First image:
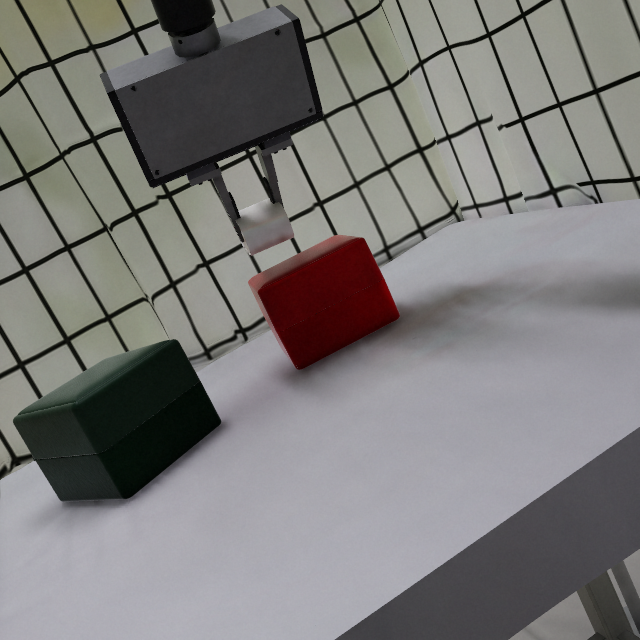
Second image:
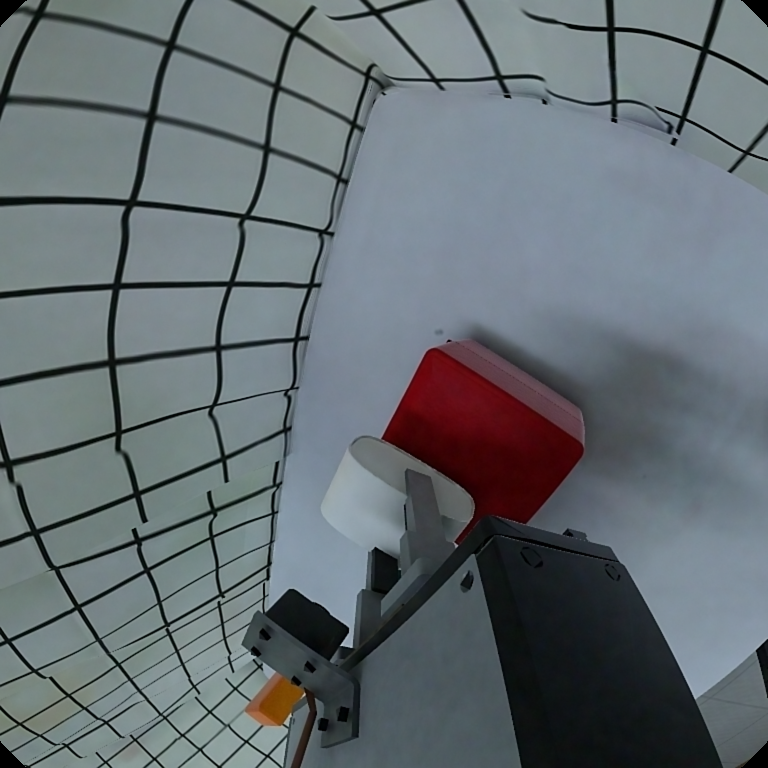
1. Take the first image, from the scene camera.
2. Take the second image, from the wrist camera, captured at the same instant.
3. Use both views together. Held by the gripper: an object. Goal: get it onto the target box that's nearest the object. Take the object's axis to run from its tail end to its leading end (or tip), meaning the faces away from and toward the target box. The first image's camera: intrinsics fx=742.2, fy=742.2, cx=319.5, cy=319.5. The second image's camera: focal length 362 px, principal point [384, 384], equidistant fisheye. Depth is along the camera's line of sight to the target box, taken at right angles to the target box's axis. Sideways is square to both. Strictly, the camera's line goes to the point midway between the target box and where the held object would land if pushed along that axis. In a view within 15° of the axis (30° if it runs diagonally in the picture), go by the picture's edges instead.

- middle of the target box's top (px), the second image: [460, 468]
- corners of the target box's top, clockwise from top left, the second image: [432, 365], [567, 455], [482, 555], [373, 475]
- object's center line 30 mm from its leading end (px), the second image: [388, 519]
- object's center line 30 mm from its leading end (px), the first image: [256, 213]
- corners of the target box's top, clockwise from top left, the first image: [253, 274], [332, 235], [352, 237], [263, 282]
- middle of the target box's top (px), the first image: [300, 257]
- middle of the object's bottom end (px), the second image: [405, 490]
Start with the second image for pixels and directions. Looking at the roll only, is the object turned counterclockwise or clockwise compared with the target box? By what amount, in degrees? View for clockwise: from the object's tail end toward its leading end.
0°
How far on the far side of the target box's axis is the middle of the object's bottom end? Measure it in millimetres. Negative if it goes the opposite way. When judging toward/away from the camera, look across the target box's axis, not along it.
+20.9
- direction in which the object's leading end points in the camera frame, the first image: [0.34, 0.87, 0.35]
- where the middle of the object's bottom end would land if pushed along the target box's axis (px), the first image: [279, 265]
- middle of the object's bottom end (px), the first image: [268, 243]
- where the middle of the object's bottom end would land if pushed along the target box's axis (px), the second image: [421, 474]
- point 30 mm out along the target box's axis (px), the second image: [442, 491]
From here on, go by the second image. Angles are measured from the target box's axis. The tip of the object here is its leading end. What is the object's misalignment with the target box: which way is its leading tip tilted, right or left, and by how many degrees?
Left, 9 degrees
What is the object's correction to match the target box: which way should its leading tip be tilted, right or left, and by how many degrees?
Right, 9 degrees
